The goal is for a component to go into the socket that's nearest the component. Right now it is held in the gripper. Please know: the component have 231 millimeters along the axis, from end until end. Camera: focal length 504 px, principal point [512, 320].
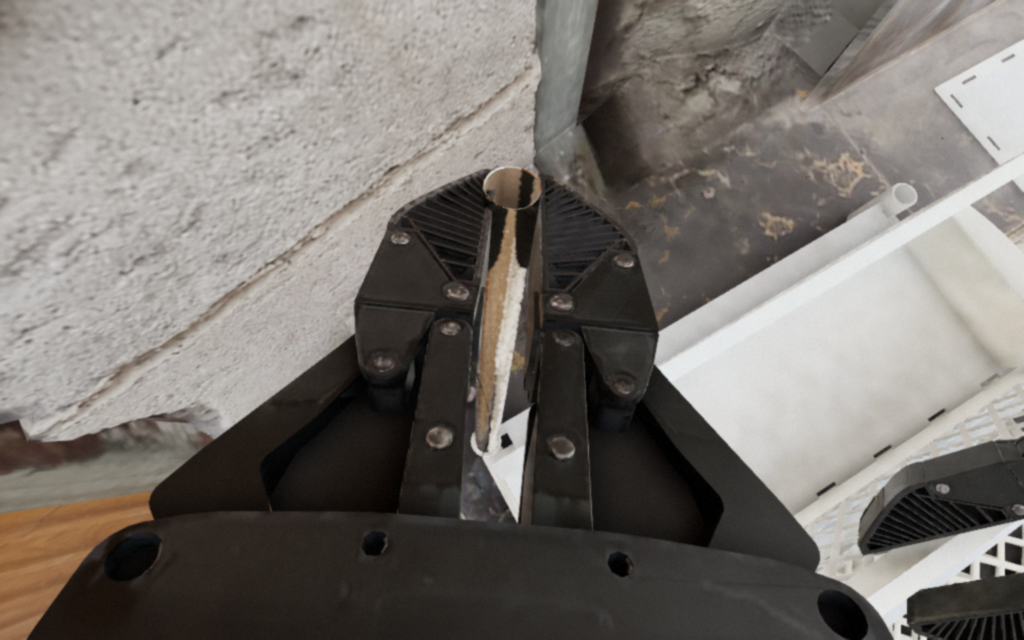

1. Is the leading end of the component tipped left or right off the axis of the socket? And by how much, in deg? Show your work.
Leading end at [486, 440]
50 mm back along its center line: [488, 415]
If it were straight, that would be at [484, 439]
The difference has a component of 3.6 px right
At about 1.76 px/mm, that's 3.6 / 1.76 = 2.0 mm
Its tail end leans asin(2.0 / 50) = 2° that way, so its leading end points left
So: left, 2°
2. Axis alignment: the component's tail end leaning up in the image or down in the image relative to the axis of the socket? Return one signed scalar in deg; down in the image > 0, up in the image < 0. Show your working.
Leading end at [486, 440]
50 mm back along its center line: [488, 415]
If it were straight, that would be at [484, 439]
The difference has a component of 24.2 px up in the image
At about 1.79 px/mm, that's 24.2 / 1.79 = 13.5 mm
Its tail end leans asin(13.5 / 50) = 16° that way, so its leading end points down in the image
So: -16
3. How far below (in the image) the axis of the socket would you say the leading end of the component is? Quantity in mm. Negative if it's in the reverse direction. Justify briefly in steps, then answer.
Leading end at [486, 440], socket at [486, 441]
Gap along the axis ≈ 3.6 mm
Pushed straight in, it lands at [486, 440]
Its miss has a component of 0.6 px up in the image
Scale that way ≈ 1.54 px/mm
Offset = 0.6 / 1.54 = 0.4 mm
So: -0.4
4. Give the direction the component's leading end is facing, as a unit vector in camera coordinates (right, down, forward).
[-0.07, 0.50, 0.87]
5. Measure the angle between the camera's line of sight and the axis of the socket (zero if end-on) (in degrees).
1°
